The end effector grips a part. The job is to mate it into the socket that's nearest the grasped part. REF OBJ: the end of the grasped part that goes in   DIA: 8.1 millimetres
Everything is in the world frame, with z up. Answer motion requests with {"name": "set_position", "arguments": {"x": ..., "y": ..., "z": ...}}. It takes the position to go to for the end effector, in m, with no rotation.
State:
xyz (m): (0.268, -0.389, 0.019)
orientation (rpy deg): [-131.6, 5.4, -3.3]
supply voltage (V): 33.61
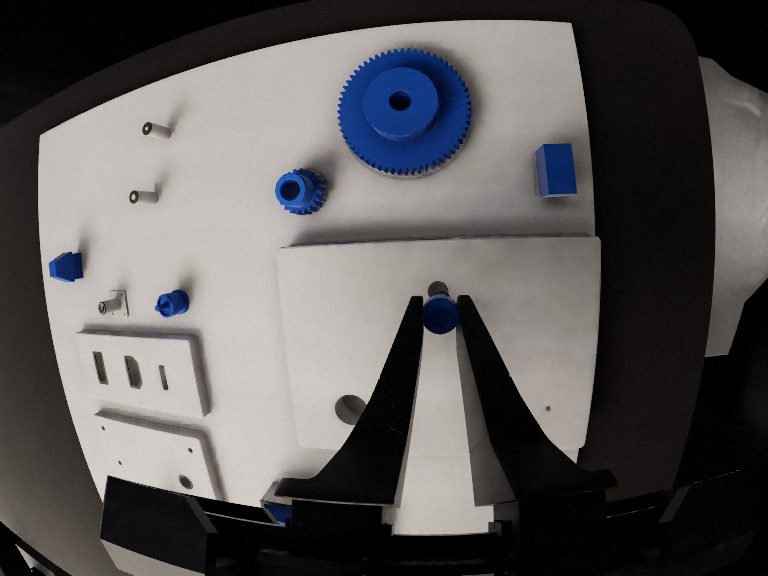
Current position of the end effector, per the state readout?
(0.268, -0.389, 0.019)
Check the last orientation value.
[-131.6, 5.4, -3.3]
